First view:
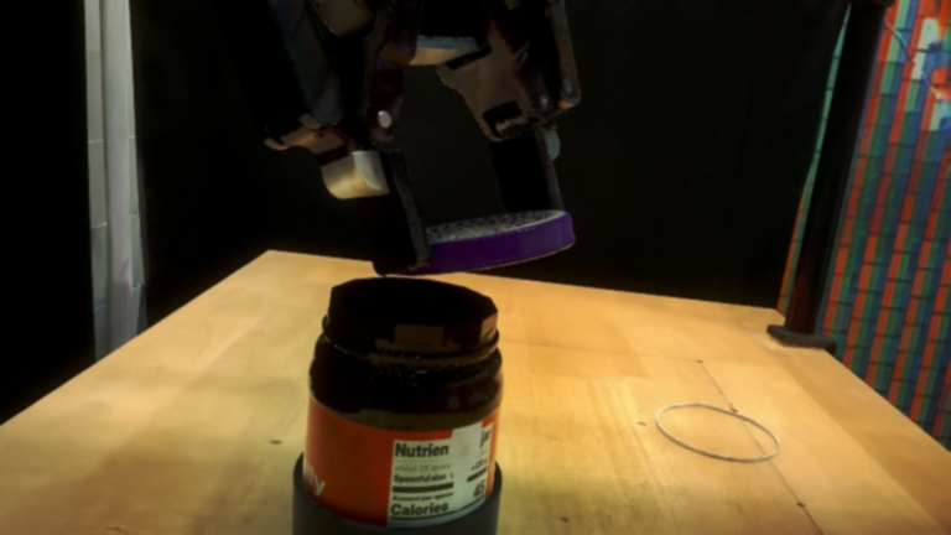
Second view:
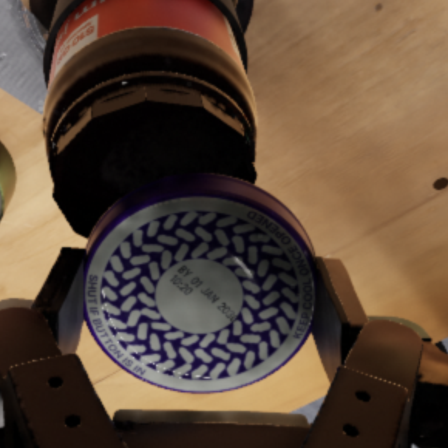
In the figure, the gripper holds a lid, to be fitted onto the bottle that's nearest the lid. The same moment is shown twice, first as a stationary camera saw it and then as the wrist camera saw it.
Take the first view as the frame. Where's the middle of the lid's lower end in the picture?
(479, 254)
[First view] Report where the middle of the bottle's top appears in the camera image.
(414, 298)
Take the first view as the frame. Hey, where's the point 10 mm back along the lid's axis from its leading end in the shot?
(475, 225)
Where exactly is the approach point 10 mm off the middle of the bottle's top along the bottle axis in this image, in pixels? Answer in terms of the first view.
(416, 271)
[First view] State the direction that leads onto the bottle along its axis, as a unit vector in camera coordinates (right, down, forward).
[-0.11, 0.97, 0.23]
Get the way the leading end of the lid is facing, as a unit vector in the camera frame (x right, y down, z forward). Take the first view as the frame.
[0.16, 0.98, 0.15]
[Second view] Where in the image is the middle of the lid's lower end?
(198, 278)
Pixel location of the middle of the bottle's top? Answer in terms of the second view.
(155, 186)
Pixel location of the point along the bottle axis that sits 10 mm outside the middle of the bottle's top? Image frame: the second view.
(157, 209)
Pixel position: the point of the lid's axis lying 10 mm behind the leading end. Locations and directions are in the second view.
(199, 300)
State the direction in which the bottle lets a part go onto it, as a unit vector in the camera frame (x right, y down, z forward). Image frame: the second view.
[-0.08, -0.55, 0.83]
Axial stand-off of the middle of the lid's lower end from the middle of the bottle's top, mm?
19.5 mm
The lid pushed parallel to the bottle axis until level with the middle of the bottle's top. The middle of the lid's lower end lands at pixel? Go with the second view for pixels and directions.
(191, 229)
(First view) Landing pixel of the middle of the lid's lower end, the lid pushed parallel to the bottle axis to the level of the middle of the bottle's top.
(473, 307)
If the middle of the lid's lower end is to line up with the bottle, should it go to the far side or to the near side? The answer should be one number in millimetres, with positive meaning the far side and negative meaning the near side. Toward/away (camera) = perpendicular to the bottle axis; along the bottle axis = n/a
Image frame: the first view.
3.9
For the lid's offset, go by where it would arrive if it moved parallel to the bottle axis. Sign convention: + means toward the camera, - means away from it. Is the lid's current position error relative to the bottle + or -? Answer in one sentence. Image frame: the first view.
The error is +.
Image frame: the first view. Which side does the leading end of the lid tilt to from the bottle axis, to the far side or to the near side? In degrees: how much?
near side, 4.9 degrees
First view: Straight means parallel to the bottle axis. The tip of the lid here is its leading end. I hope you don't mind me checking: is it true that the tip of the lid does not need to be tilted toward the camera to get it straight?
Yes
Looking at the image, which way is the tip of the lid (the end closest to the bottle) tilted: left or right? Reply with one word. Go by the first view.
right
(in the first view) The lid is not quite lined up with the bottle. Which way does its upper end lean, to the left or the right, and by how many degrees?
To the left, 15.2°
